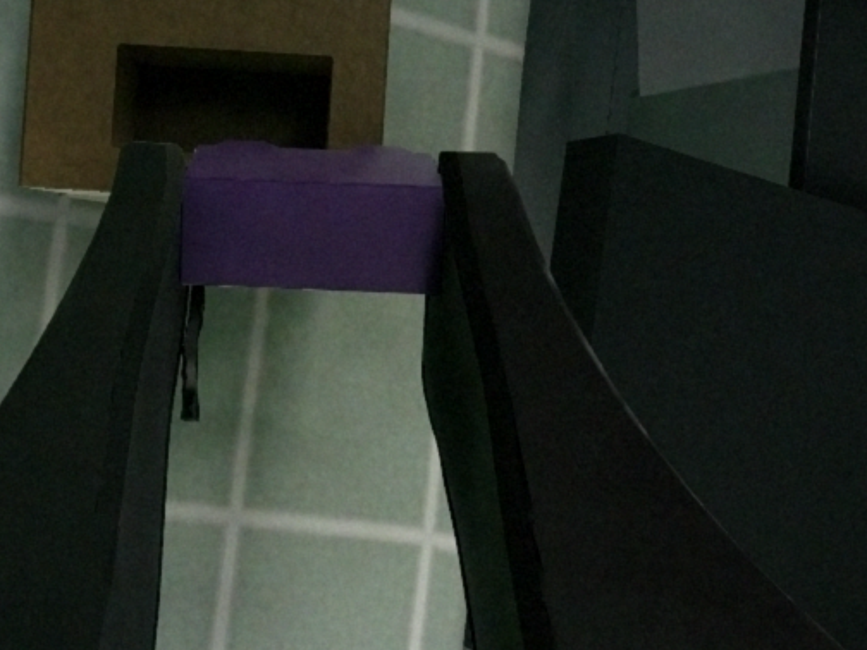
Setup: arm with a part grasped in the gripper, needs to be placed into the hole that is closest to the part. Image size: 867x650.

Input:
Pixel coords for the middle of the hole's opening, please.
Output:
(221, 102)
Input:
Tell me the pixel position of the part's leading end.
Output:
(312, 157)
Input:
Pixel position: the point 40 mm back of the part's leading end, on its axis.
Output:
(312, 221)
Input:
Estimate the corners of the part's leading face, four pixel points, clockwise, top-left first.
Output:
(219, 138), (407, 145), (406, 176), (218, 169)
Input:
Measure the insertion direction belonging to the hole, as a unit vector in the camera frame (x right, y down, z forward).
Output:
[0.04, 0.04, 1.00]
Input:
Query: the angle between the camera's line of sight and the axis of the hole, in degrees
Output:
5.3°
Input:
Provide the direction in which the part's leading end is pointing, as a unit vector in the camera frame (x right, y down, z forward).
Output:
[0.05, -0.17, 0.98]
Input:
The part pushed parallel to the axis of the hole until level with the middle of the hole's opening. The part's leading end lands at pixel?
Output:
(312, 161)
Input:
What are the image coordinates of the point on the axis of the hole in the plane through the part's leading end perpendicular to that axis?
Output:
(217, 95)
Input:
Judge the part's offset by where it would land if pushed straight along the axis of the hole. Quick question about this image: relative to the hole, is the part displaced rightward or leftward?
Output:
It's displaced rightward.
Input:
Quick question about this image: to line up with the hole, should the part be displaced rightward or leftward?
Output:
It should be displaced leftward.
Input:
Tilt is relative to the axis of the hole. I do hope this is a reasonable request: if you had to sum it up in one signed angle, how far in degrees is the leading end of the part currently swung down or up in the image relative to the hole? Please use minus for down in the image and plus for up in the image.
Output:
+12.0°
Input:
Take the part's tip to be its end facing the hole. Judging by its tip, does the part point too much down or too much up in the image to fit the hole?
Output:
up
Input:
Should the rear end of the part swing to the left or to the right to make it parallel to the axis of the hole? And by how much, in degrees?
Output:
right, 0.5°
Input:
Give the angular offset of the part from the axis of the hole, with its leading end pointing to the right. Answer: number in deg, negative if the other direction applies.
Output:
+0.5
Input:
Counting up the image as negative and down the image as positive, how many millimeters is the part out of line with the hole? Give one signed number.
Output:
+8.0 mm
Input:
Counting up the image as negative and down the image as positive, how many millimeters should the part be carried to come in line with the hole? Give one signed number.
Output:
-8.0 mm
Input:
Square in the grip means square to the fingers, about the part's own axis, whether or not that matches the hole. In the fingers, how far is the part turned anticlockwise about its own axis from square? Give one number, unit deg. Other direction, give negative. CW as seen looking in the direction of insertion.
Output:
-1.4
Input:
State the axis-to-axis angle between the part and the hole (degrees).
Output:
12.0°
